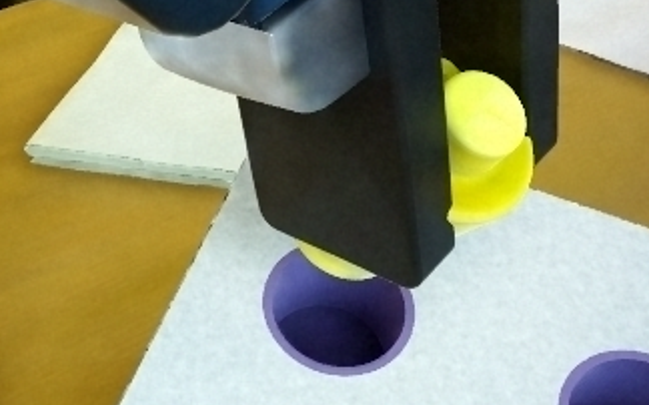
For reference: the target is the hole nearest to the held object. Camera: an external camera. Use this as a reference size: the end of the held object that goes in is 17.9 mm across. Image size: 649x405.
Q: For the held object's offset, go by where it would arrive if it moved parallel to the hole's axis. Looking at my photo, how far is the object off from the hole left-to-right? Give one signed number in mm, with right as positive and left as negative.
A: -1.6 mm

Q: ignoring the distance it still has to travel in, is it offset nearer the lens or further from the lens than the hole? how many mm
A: further from the lens, 0.7 mm

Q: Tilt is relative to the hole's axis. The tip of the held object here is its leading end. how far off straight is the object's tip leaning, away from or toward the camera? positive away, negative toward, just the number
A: +5°

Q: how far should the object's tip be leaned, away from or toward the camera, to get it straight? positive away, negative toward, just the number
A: -5°

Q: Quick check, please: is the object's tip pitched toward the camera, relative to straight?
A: No

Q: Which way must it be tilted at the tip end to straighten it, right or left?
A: right

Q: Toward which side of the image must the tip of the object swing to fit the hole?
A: Right
